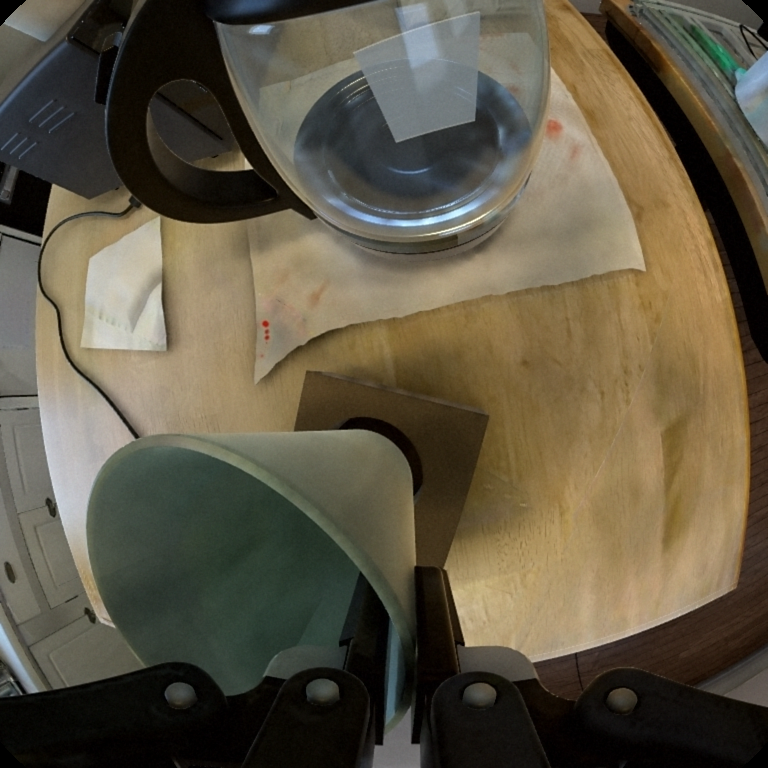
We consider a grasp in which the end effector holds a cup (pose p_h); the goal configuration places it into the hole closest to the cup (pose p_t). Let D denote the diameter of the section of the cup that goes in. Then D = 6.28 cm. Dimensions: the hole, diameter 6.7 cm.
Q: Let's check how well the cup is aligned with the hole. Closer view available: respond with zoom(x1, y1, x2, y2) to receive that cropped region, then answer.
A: zoom(80, 320, 490, 730)
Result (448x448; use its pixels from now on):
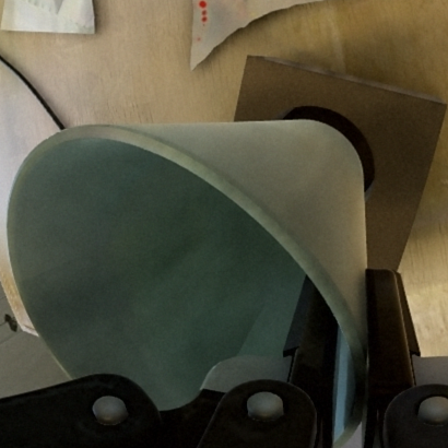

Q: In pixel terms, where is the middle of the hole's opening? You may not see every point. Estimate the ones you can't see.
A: (310, 169)

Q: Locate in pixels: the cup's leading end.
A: (306, 175)

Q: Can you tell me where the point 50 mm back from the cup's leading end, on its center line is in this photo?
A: (270, 213)

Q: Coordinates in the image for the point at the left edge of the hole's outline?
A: (250, 165)

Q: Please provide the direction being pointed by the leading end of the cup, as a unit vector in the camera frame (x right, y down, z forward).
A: [0.19, -0.02, 0.98]

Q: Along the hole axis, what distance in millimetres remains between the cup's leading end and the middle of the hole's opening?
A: 19.5 mm

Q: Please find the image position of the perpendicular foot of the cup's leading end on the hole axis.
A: (300, 179)

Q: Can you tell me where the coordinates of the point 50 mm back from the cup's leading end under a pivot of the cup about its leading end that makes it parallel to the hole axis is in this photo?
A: (271, 211)

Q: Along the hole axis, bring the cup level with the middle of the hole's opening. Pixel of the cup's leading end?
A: (315, 165)

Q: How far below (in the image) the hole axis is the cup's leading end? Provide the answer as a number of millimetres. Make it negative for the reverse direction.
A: -2.0

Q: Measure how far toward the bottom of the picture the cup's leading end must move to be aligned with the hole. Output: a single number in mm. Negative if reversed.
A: 2.0

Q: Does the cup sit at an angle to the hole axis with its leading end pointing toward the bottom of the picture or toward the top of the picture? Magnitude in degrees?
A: Up, 0.8 degrees
